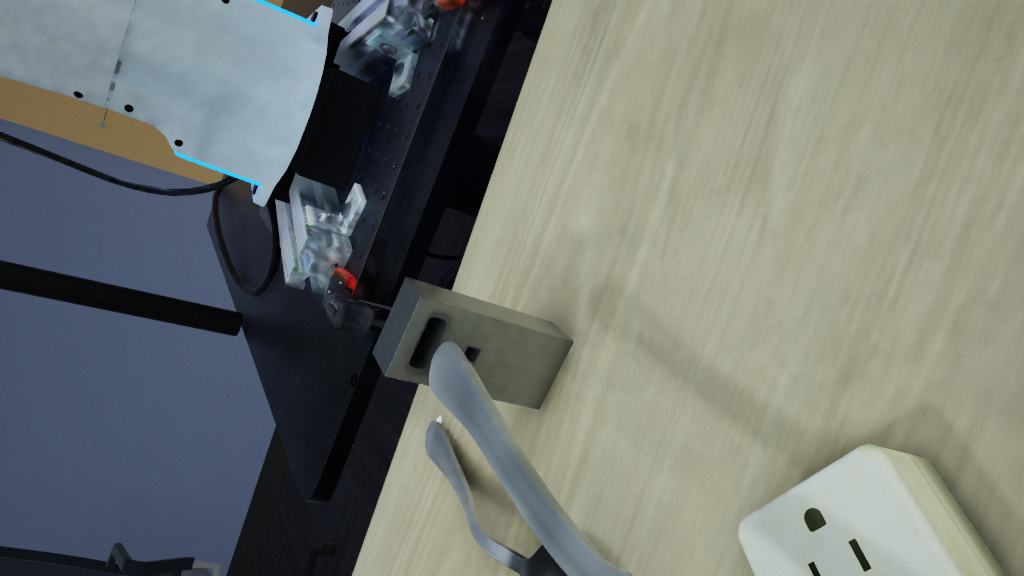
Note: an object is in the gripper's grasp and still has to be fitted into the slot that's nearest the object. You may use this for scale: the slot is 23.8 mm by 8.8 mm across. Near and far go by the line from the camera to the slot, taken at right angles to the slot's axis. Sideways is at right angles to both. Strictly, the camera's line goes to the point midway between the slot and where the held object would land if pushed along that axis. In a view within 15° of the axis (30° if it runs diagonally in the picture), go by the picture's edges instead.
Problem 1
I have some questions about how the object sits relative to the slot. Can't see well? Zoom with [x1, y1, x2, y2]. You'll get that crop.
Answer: [290, 240, 530, 480]
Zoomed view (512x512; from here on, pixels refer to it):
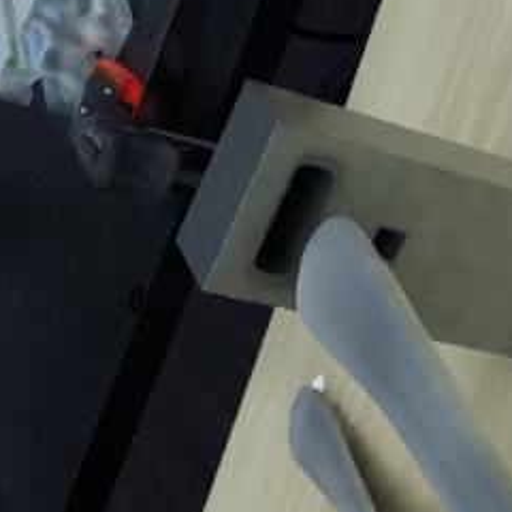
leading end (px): [312, 248]
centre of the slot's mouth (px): [294, 220]
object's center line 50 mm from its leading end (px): [418, 399]
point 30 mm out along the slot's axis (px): [347, 298]
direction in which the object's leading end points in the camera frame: [-0.41, -0.38, 0.83]
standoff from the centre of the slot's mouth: 18.4 mm
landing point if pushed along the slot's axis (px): [282, 202]
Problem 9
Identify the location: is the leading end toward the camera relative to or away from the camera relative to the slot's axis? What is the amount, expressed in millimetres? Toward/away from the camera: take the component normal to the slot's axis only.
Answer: toward, 5.0 mm
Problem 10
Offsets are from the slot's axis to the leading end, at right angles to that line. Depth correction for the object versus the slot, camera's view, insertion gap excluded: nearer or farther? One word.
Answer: farther
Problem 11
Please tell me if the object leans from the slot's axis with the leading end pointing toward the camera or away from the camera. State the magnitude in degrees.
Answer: 0°
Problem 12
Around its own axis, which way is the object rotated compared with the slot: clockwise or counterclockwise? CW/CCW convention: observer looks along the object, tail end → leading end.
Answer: counterclockwise
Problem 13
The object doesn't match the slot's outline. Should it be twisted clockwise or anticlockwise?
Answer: clockwise
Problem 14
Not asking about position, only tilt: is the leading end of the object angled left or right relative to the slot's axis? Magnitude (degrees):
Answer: 0°
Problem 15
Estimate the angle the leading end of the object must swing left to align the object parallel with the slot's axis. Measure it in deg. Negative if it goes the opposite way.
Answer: 0
